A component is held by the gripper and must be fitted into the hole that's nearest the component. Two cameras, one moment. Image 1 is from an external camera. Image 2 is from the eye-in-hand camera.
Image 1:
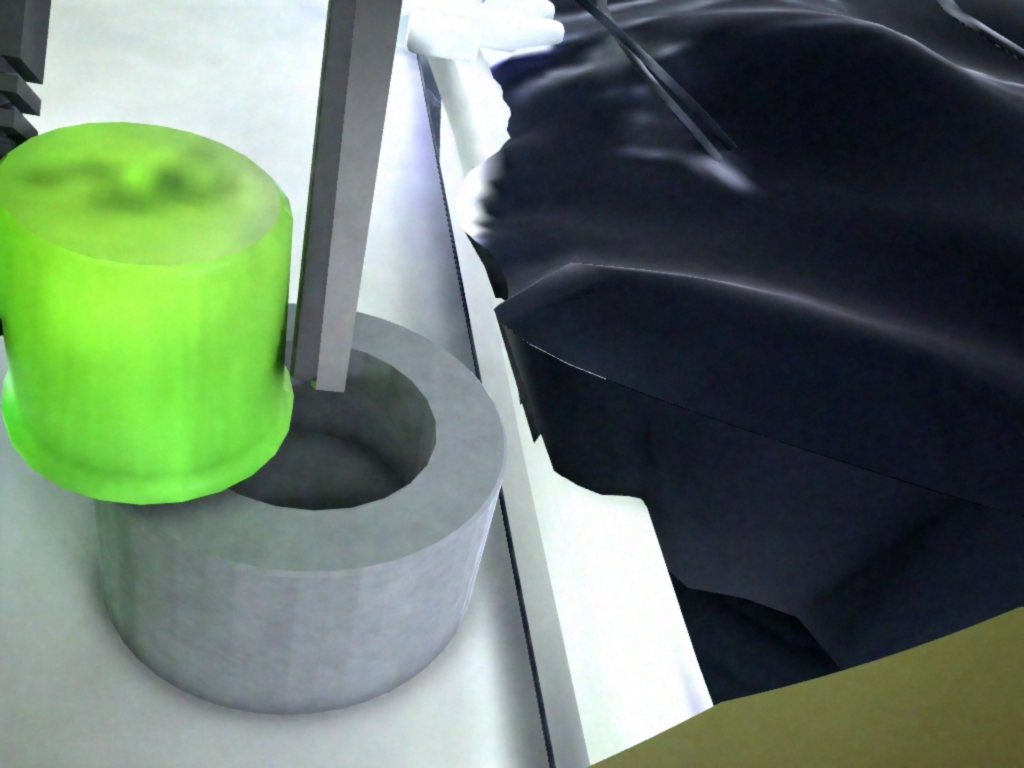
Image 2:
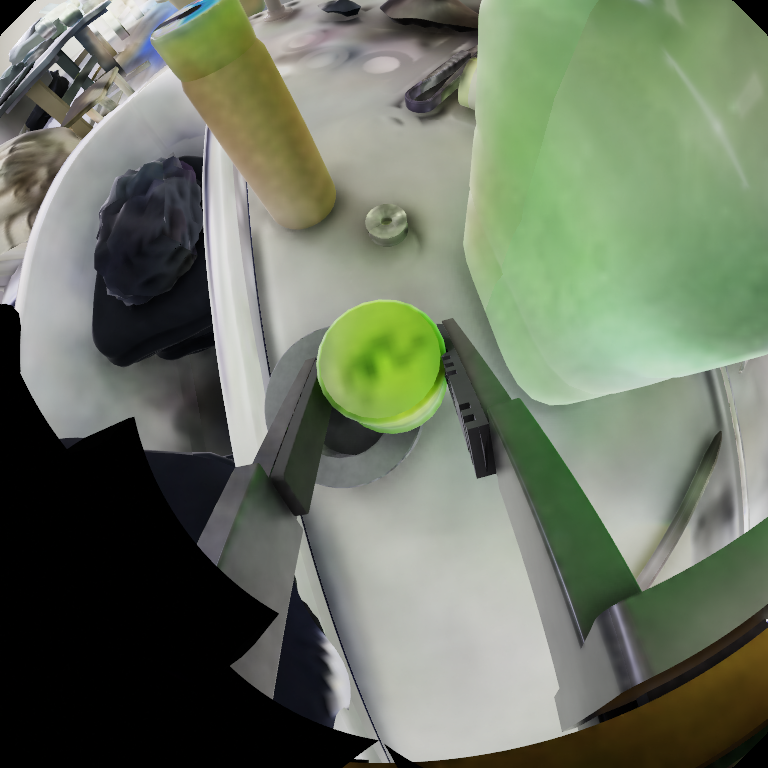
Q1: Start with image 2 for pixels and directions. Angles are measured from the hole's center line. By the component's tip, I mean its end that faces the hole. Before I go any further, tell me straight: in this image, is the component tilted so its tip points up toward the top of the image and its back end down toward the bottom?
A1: No
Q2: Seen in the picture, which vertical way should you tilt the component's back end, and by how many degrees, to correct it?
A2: Down, 3°
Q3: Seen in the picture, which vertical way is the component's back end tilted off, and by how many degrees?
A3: Up, 3°
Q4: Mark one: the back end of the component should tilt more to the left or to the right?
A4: right
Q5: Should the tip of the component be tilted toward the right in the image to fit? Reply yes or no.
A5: no
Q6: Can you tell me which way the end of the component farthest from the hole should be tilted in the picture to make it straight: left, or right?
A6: Right
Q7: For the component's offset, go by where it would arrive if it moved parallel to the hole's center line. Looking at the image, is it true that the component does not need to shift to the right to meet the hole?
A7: Yes
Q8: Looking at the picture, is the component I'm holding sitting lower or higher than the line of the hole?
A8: higher
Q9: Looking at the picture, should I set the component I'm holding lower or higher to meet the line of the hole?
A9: lower
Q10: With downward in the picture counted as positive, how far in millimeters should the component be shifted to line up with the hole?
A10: +8.3 mm
